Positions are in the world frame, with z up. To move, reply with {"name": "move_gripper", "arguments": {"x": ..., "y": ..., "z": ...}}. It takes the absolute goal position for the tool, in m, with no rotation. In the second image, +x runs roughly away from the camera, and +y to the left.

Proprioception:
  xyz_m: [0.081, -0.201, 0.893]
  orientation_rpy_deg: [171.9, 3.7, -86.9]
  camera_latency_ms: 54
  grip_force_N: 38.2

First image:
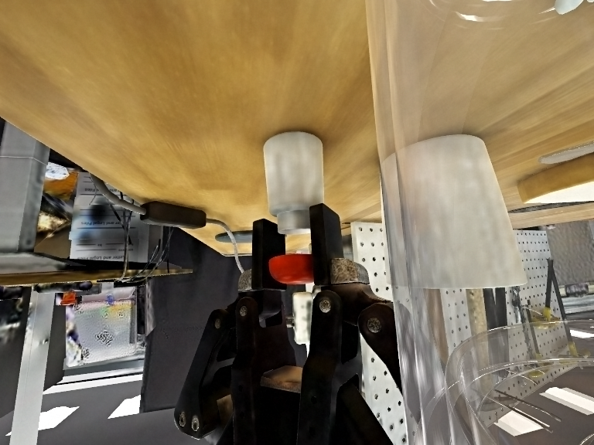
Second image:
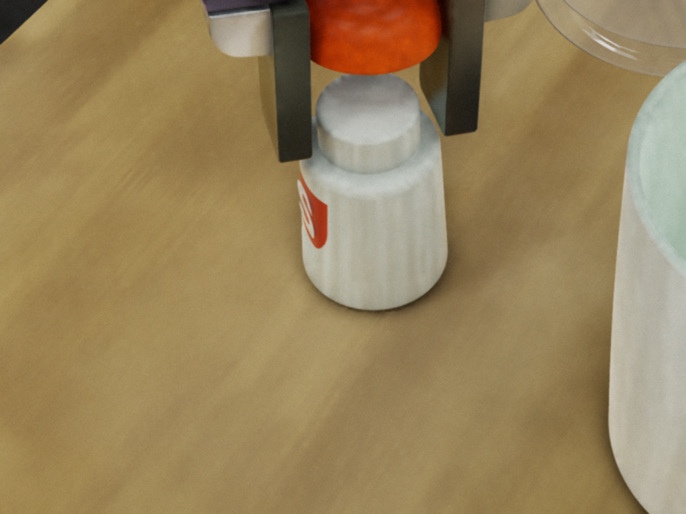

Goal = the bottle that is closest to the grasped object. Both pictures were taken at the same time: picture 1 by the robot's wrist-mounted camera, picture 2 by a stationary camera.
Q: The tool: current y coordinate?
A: -0.201 m
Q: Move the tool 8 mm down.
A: {"name": "move_gripper", "arguments": {"x": 0.081, "y": -0.201, "z": 0.885}}
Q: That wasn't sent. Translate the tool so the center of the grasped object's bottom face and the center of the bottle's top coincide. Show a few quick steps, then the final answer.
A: Now at [0.081, -0.201, 0.893]
Move by [-0.005, 0.001, -0.015]
x: 0.081 - 0.005 = 0.076
y: -0.201 + 0.001 = -0.200
z: 0.893 - 0.015 = 0.878
So: {"name": "move_gripper", "arguments": {"x": 0.076, "y": -0.200, "z": 0.878}}
